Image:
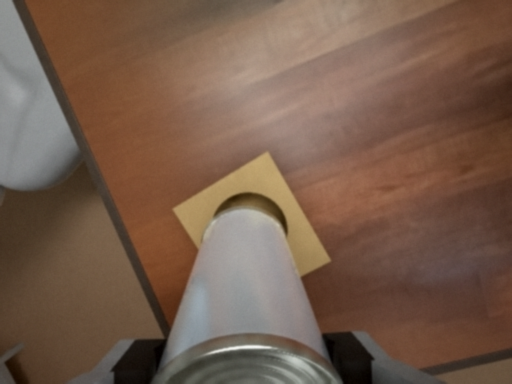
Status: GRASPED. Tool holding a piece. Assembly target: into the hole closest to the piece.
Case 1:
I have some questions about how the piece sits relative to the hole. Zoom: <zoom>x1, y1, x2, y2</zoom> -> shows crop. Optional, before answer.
<zoom>70, 124, 330, 384</zoom>
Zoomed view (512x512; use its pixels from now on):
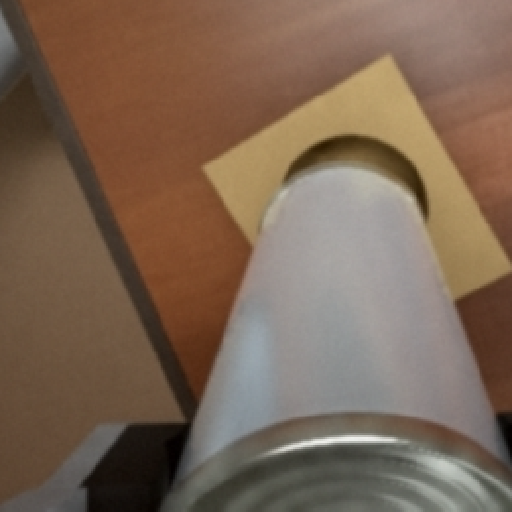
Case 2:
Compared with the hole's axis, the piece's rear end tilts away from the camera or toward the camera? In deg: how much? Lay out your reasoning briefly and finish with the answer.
If it were straight, the piece would be seen about 23° from end-on
It's seen about 30° from end-on
Its rear end leans 30 - 23 = 7° away from the camera, so its leading end points toward the camera
Answer: away, 7°
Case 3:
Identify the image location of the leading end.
(343,238)
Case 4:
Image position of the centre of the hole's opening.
(352,209)
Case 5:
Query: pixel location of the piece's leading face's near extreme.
(368,163)
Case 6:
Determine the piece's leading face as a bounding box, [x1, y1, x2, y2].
[259, 159, 426, 308]
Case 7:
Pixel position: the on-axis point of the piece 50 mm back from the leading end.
(345,361)
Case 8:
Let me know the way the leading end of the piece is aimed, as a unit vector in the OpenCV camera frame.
[-0.05, -0.30, 0.95]
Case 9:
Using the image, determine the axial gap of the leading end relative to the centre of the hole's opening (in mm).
29.6 mm
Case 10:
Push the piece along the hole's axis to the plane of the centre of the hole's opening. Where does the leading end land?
(352,209)
